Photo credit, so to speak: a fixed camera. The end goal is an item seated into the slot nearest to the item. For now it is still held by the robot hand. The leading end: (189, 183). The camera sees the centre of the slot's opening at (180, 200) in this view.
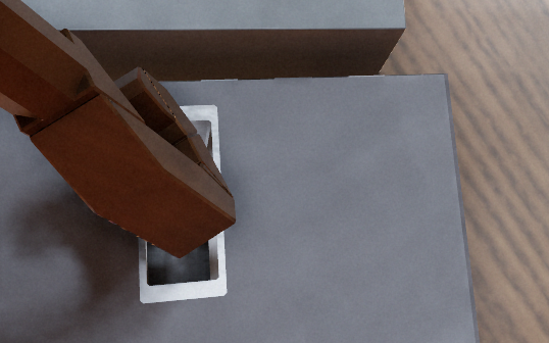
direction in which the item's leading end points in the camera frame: [0.13, 0.39, 0.91]

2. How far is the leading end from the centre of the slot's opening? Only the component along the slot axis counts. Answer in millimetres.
Hard to tell from nearly end-on: about 8 to 23 mm. A side view would help.
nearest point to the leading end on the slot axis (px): (181, 182)
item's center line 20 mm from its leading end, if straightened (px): (194, 142)
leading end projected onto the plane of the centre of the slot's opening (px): (187, 200)

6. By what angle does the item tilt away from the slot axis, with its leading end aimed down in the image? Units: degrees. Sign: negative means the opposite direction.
4

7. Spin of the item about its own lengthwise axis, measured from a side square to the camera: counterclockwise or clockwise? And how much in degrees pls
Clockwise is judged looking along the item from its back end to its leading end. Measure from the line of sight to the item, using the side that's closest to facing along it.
23° clockwise

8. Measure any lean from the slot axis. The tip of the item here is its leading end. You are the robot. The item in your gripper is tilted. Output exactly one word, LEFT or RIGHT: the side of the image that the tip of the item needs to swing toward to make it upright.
LEFT

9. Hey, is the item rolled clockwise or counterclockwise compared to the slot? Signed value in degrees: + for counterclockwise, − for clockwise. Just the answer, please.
24

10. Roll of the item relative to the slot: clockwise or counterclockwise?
counterclockwise
